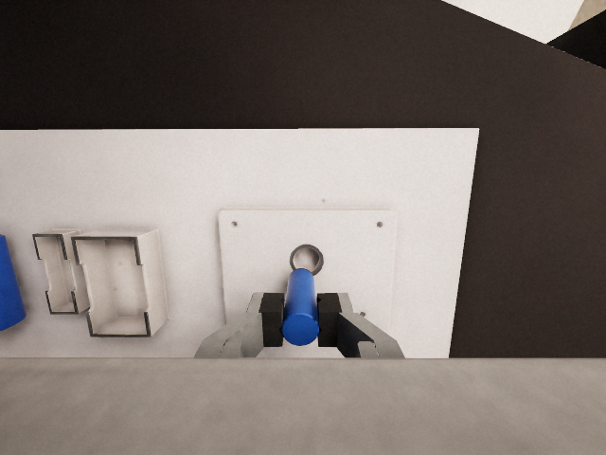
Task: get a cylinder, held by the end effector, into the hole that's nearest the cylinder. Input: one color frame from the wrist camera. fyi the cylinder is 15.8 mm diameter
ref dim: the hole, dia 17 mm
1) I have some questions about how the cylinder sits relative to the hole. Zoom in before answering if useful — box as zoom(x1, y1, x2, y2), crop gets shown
zoom(230, 200, 360, 330)
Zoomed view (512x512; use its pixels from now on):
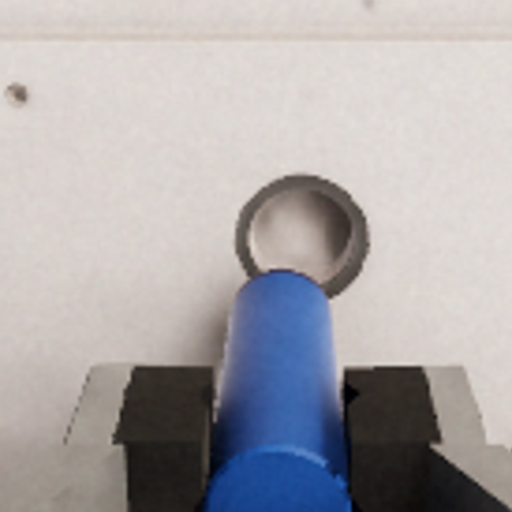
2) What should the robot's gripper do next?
Shift the cylinder 0.003 m right and 0.010 m closer to the camera. Then push it straight in.
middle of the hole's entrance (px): [301, 239]
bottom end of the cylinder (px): [281, 314]
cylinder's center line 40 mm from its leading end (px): [278, 463]
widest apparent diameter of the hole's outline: 105 px
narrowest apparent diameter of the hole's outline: 100 px
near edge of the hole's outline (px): [303, 188]
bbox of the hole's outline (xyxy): [248, 188, 354, 289]
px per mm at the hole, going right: 6.2
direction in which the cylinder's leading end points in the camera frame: [0.00, -0.22, 0.98]
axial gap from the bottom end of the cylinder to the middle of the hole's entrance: 0.008 m
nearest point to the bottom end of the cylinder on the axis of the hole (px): [301, 256]
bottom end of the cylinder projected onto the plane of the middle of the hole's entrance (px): [282, 295]
